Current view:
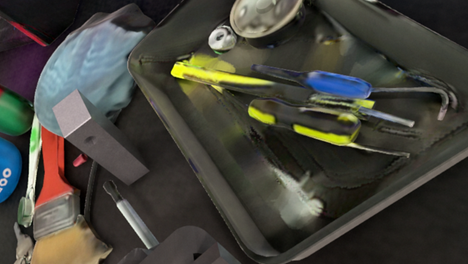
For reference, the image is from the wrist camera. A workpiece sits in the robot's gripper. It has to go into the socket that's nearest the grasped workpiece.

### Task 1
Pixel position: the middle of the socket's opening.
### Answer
[90, 141]
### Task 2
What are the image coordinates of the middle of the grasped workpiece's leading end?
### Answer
[107, 183]
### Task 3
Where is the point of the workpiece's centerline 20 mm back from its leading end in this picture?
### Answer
[127, 210]
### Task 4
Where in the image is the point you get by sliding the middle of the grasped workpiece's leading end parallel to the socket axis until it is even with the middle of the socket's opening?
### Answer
[92, 151]
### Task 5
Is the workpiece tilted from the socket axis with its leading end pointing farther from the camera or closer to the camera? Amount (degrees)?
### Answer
9° closer
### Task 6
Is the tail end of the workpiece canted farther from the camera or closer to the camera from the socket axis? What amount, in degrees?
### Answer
9° farther
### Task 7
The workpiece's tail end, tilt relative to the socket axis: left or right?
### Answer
right
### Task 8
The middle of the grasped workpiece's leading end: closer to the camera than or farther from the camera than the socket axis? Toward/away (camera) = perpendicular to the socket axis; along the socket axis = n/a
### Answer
farther
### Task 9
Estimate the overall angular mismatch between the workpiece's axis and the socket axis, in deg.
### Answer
14
